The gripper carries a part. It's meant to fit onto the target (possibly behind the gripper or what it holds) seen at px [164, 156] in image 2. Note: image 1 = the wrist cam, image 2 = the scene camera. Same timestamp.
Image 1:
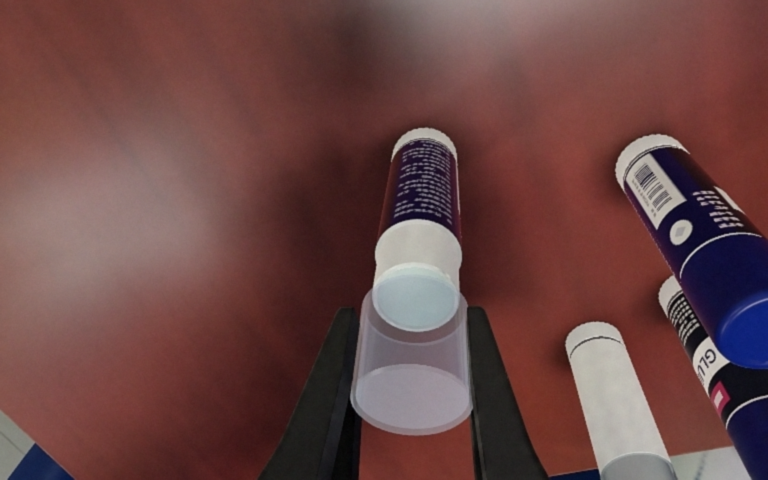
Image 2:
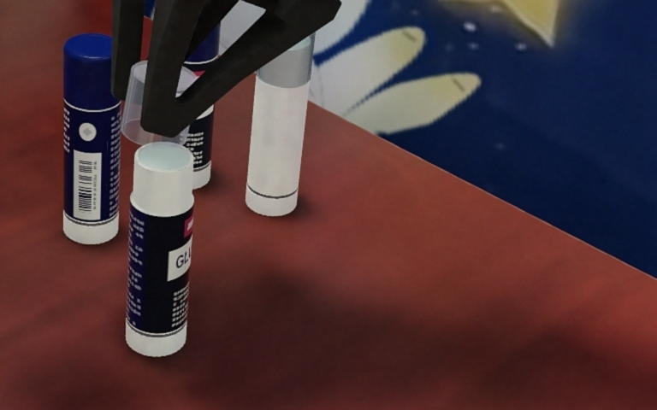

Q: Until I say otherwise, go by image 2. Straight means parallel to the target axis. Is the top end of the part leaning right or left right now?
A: Right

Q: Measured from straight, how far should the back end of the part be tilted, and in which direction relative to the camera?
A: 4.3°, toward the camera

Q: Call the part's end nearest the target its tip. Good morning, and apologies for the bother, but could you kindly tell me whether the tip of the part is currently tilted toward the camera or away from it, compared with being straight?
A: Toward

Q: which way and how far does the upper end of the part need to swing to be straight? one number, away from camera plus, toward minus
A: -4.3°

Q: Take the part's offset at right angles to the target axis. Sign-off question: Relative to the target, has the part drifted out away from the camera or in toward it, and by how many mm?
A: In toward the camera, 1.6 mm

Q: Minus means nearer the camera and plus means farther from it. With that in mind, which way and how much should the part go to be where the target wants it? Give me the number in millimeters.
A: +1.6 mm

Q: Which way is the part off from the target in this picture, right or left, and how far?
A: Left, 4.3 mm
